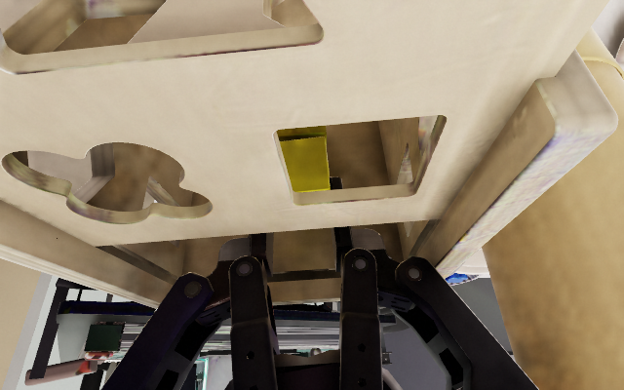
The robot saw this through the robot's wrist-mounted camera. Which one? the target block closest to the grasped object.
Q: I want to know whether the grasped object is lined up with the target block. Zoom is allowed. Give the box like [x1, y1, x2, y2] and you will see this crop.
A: [240, 90, 370, 220]
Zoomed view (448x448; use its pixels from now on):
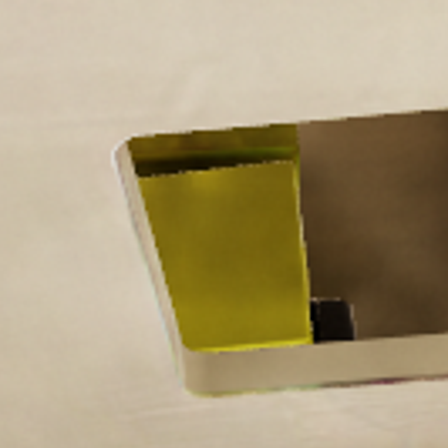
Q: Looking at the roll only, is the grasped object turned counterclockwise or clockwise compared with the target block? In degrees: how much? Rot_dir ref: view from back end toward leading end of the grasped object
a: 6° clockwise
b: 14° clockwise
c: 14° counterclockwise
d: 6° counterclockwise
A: d
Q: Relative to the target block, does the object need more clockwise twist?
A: Yes.
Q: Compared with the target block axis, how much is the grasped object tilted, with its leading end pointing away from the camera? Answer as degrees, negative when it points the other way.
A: 1
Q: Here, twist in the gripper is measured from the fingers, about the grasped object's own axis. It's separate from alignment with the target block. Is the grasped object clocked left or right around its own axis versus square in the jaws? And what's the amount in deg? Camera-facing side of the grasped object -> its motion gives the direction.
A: left, 6°
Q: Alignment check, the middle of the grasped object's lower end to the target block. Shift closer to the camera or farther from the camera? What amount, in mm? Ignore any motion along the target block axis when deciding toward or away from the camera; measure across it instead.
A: farther, 4 mm
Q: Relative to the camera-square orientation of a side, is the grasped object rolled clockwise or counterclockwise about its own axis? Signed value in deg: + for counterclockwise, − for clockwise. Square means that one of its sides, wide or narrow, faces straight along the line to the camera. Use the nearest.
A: 7
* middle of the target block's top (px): [200, 217]
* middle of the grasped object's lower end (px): [199, 232]
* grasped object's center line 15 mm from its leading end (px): [203, 322]
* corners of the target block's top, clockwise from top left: [87, 161], [301, 150], [296, 265], [112, 274]
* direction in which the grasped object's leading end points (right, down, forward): [-0.06, -0.88, 0.48]
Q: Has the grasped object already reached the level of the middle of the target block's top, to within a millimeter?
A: no
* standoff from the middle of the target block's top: 6 mm
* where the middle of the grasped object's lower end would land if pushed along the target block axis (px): [197, 201]
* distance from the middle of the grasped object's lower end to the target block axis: 4 mm
